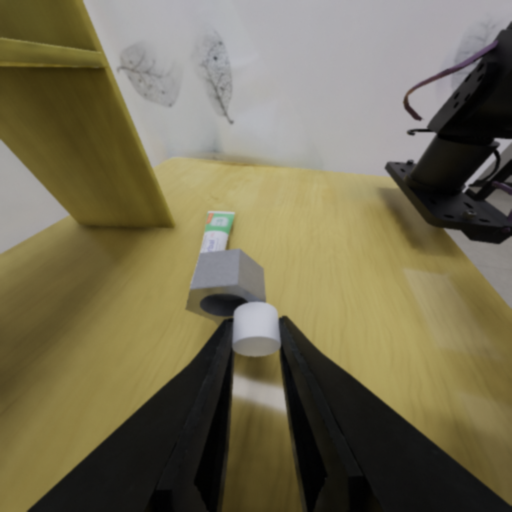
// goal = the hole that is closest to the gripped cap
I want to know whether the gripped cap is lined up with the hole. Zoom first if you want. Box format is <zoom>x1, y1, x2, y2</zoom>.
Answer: <zoom>130, 250, 330, 450</zoom>
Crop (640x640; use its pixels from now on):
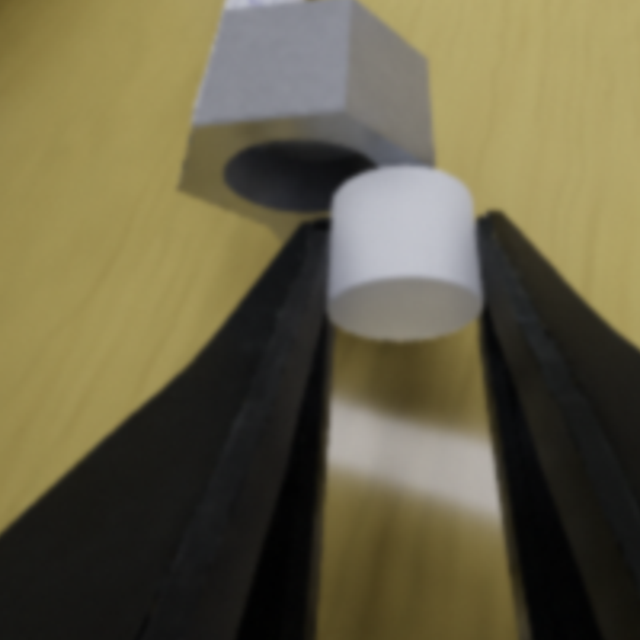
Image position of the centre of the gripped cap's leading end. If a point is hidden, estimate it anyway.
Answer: (402, 205)
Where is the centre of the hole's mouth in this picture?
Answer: (303, 180)
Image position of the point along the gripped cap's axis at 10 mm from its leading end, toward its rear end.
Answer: (403, 260)
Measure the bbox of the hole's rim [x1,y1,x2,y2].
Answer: [223, 139, 382, 213]
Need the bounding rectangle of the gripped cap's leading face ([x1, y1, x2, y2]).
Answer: [331, 164, 472, 240]
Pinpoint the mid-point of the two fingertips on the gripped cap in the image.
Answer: (403, 245)
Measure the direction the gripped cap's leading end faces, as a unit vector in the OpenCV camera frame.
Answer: [-0.02, -0.65, 0.76]
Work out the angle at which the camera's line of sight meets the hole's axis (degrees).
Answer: 64 deg
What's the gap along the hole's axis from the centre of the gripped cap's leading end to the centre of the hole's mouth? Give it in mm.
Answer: 1 mm
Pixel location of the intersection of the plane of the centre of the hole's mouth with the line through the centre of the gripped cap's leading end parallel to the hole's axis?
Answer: (402, 198)
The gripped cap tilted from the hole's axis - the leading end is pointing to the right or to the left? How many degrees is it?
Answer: Right, 1 deg
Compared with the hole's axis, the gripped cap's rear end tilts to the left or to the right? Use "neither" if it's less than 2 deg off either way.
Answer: neither
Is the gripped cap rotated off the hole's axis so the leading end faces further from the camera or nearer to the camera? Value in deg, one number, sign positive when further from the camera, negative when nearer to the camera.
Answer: 7
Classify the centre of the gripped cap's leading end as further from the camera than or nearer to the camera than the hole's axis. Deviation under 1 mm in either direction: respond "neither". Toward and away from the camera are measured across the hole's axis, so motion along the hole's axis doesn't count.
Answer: Further
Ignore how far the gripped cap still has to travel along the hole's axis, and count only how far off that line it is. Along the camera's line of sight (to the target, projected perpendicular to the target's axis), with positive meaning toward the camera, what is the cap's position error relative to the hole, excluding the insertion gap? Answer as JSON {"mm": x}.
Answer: {"mm": -7}
